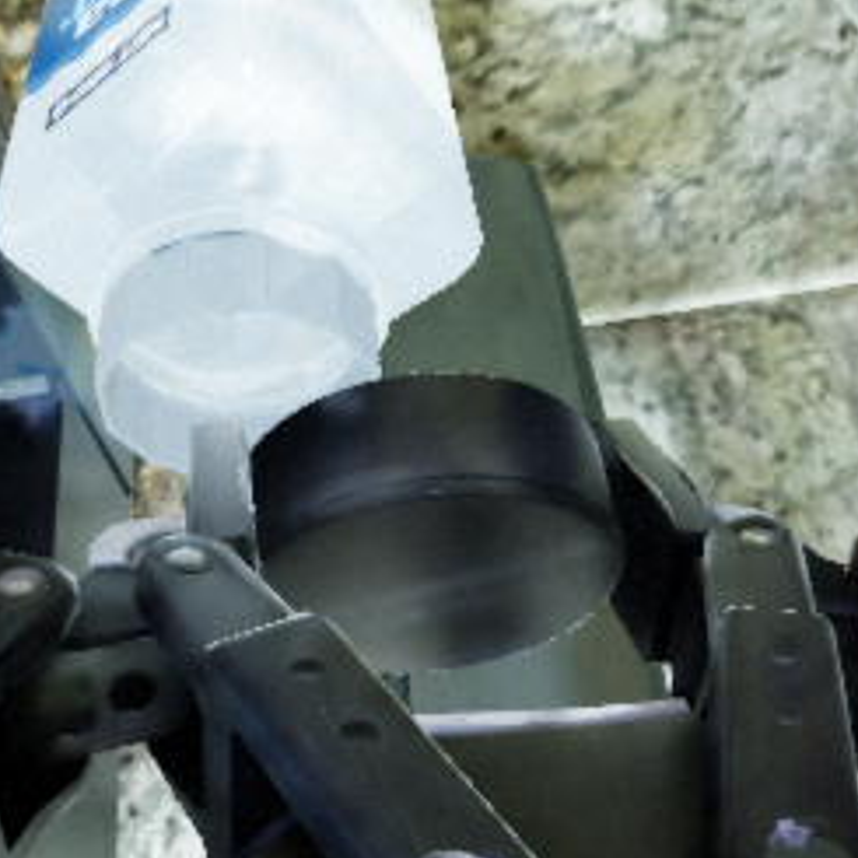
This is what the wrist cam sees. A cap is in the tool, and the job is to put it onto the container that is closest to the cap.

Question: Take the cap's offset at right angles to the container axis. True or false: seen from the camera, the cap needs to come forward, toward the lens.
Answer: False
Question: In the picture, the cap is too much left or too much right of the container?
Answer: Too much right
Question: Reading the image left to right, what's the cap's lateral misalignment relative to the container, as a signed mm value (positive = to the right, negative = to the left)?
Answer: +28.0 mm
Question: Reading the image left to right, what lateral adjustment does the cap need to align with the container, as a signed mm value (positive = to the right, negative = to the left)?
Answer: -28.0 mm
